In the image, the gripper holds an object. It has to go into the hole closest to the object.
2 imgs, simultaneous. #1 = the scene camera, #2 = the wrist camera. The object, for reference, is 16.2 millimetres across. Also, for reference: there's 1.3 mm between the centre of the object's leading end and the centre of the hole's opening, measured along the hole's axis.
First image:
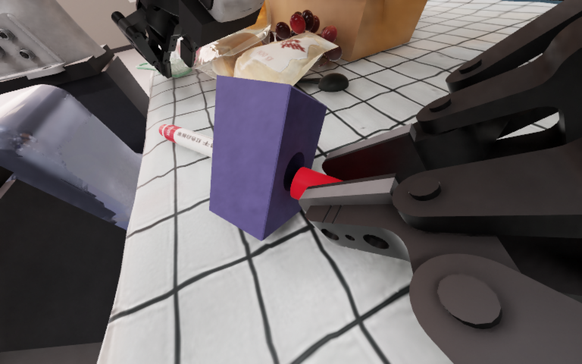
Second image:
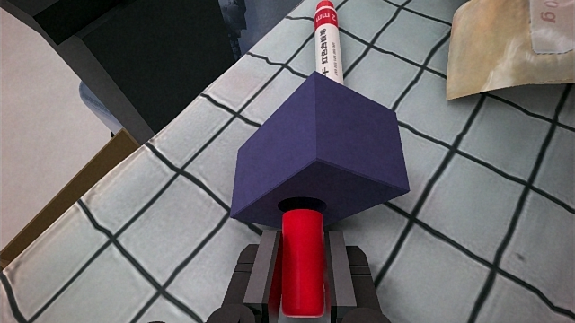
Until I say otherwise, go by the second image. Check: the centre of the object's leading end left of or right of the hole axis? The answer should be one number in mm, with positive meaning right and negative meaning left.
0.2
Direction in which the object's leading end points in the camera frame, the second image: [0.02, -0.87, 0.49]
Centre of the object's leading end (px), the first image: (298, 182)
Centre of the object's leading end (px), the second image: (302, 216)
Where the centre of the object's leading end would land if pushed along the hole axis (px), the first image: (296, 181)
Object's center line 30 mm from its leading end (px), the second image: (302, 295)
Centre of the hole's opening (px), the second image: (302, 206)
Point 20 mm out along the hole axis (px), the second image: (302, 259)
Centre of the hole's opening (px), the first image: (294, 172)
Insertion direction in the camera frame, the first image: [-0.86, -0.33, 0.40]
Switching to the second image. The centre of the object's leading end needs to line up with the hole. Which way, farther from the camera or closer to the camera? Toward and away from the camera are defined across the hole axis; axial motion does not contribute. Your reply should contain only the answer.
Closer
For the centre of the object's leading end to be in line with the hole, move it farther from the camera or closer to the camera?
Closer
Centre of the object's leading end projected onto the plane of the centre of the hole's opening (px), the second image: (302, 213)
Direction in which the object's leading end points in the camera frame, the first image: [-0.86, -0.33, 0.39]
